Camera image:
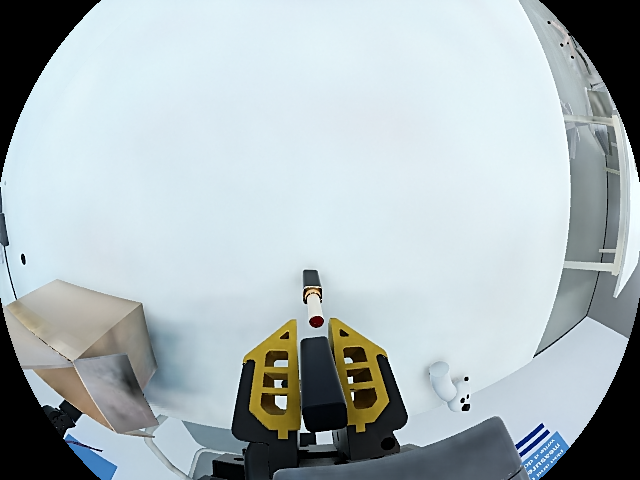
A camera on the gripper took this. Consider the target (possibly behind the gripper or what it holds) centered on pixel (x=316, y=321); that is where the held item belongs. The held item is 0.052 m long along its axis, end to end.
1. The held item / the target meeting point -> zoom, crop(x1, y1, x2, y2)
crop(230, 270, 370, 410)
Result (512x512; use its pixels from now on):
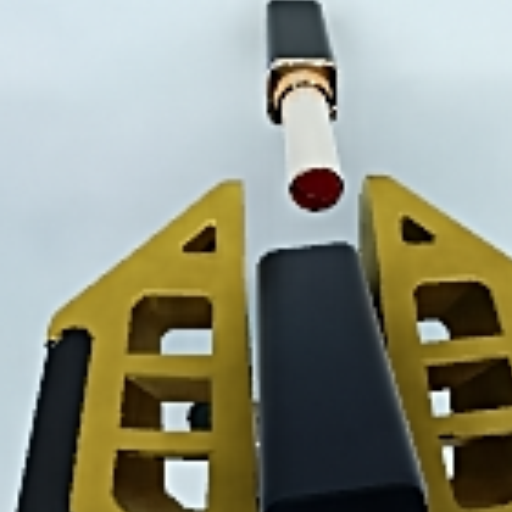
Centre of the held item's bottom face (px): [311, 290]
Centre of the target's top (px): [316, 189]
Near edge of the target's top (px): [313, 166]
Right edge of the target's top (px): [344, 186]
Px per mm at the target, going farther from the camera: 5.0
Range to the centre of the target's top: 14.0 cm
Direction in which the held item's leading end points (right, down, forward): [-0.08, -0.01, 1.00]
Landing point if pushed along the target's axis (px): [302, 206]
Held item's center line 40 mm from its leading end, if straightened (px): [338, 506]
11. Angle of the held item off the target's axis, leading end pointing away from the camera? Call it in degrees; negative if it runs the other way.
+10
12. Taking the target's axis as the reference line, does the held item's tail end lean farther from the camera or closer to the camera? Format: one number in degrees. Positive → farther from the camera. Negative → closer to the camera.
-10
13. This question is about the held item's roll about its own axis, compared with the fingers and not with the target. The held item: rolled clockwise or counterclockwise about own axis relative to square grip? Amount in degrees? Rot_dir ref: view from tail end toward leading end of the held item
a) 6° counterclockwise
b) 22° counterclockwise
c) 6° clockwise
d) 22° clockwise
a
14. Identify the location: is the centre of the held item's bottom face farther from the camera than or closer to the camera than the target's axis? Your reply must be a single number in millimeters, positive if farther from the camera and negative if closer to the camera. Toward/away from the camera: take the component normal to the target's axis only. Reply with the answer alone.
+3
